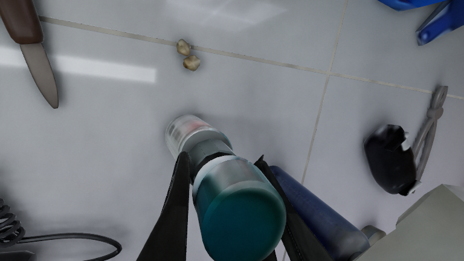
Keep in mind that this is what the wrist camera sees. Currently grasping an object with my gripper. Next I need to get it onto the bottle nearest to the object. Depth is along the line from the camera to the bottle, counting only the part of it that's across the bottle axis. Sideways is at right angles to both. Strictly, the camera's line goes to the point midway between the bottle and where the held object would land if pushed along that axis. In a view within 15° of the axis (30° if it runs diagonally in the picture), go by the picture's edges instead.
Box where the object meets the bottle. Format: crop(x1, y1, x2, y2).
crop(160, 101, 320, 261)
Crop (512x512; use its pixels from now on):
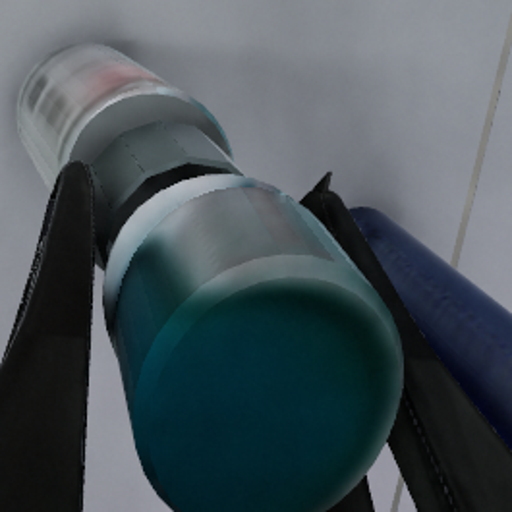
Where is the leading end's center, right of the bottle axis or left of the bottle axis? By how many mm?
Left, 1.1 mm
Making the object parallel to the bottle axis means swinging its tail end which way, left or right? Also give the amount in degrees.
Right, 7°
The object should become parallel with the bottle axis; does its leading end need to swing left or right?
Left
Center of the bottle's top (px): (187, 237)
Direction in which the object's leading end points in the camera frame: [-0.22, -0.30, 0.93]
